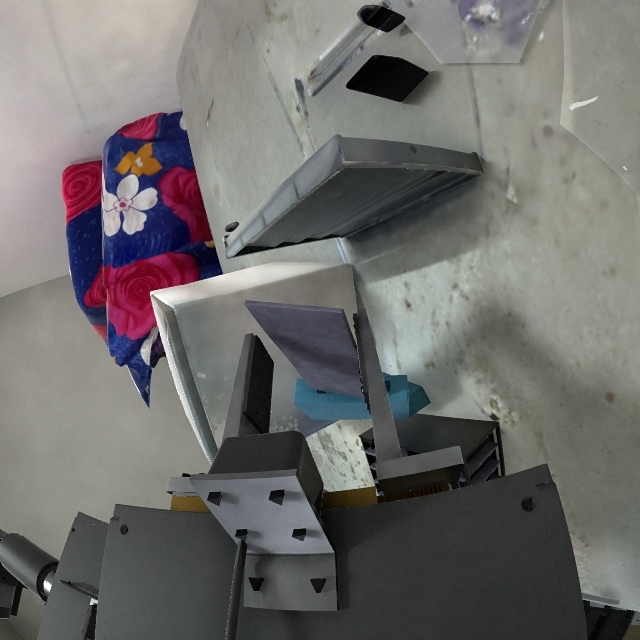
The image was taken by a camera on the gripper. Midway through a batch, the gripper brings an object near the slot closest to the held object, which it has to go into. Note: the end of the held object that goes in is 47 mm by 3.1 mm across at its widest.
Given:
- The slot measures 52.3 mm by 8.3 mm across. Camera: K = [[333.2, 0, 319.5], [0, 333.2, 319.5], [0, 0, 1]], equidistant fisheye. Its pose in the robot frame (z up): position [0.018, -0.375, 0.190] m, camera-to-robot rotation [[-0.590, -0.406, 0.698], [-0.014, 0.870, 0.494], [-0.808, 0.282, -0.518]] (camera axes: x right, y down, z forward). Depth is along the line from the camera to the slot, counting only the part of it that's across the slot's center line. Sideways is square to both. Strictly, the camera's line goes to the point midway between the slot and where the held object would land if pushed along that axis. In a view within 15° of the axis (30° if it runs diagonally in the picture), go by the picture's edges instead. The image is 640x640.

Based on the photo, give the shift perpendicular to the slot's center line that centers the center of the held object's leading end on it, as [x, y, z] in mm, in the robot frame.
[-2.2, -3.5, -6.9]
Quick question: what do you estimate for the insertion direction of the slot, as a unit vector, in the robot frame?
[0.21, 0.84, -0.49]
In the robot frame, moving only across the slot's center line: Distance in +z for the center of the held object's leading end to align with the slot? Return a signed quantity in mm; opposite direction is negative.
-6.9
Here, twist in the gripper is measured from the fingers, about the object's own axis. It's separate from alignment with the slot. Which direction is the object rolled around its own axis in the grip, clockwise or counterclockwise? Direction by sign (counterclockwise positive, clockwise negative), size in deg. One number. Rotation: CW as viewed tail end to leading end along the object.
-20.8
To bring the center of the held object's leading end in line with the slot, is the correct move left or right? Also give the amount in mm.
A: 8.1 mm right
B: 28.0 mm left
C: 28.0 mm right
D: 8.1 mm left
A
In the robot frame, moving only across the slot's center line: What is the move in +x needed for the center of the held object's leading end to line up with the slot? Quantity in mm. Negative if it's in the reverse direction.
-2.2
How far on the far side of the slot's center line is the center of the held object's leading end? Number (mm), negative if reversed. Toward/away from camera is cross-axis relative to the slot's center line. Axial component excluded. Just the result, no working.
-0.1
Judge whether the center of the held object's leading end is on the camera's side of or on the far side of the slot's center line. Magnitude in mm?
0.1 mm to the camera's side
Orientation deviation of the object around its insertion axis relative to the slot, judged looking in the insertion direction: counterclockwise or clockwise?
clockwise
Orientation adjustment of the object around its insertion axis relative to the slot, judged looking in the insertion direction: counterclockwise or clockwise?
counterclockwise
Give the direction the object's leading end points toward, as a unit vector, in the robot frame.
[0.20, 0.85, -0.49]
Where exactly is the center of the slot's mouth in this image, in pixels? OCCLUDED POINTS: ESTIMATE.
(352, 387)
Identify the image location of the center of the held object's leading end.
(342, 392)
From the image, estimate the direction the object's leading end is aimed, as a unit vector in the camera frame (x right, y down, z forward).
[0.26, 0.52, 0.81]
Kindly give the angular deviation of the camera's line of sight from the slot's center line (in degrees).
22.0
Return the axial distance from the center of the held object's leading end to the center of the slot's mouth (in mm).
1.6
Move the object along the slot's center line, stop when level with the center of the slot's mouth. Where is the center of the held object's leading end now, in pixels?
(342, 393)
